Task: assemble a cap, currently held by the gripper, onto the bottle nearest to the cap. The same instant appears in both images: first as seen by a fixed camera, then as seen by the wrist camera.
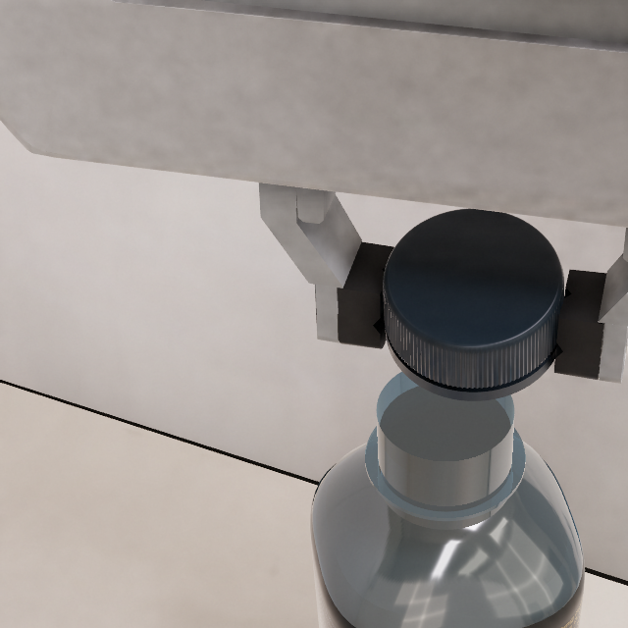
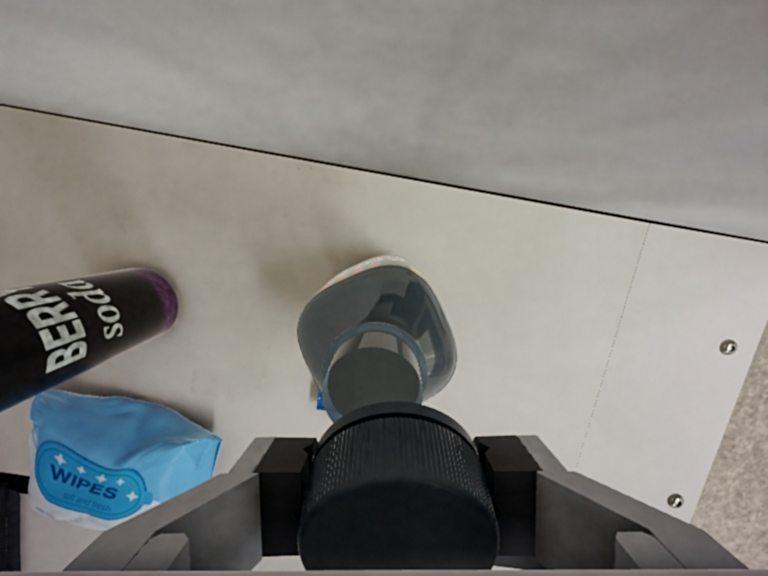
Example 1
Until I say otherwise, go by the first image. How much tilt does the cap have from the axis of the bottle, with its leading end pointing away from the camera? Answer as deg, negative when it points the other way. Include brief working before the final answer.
If it were straight, the cap would be seen about 46° from end-on
It's seen about 35° from end-on
Its tail end leans 46 - 35 = 11° closer to the camera, so its leading end points farther from the camera
So: +11
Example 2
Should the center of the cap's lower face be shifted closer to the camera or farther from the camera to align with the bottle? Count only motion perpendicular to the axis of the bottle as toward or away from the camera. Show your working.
The first image: leading end at [473, 326], bottle at [445, 409]
The second image: leading end at [395, 469], bottle at [372, 395]
Let g be the gap along the axis, d the offset away from the first image's camera, and s the offset to the right in the first image
s ≈ 6.3 mm
In the first image it looks 18.2 mm out along the axis: 0.68 g + 0.73 d - 0.01 s = 18.2
In the second image it looks 16.0 mm out along the axis: 0.46 g - 0.85 d - 0.25 s = 16.0
Solving: g = 31.0 mm, d = -3.9 mm
So: Farther
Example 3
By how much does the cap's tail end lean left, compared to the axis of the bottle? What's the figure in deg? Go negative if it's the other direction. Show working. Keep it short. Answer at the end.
Leading end at [473, 326]
10 mm back along its center line: [473, 299]
If it were straight, that would be at [474, 293]
The difference has a component of 0.9 px left
At about 4.66 px/mm, that's 0.9 / 4.66 = 0.2 mm
Its tail end leans asin(0.2 / 10) = 1° that way, so its leading end points right
So: +1
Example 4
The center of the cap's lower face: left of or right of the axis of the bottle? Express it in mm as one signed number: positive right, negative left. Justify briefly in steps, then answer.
Leading end at [473, 326], bottle at [445, 409]
Gap along the axis ≈ 31.1 mm
Pushed straight on, it lands at [471, 422]
Its miss has a component of 26.8 px right
Scale that way ≈ 4.27 px/mm
Offset = 26.8 / 4.27 = 6.3 mm
So: +6.3
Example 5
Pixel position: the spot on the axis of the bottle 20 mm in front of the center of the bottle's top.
[445, 349]
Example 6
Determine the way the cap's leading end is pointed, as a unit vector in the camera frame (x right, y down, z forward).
[0.09, 0.59, 0.80]
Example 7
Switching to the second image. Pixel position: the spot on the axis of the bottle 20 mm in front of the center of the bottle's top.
[368, 431]
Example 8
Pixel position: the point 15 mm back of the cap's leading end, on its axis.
[397, 533]
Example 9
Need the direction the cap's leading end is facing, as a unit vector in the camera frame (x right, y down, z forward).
[0.00, -0.35, 0.94]
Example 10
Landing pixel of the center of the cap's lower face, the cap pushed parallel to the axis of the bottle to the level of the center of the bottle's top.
[394, 403]
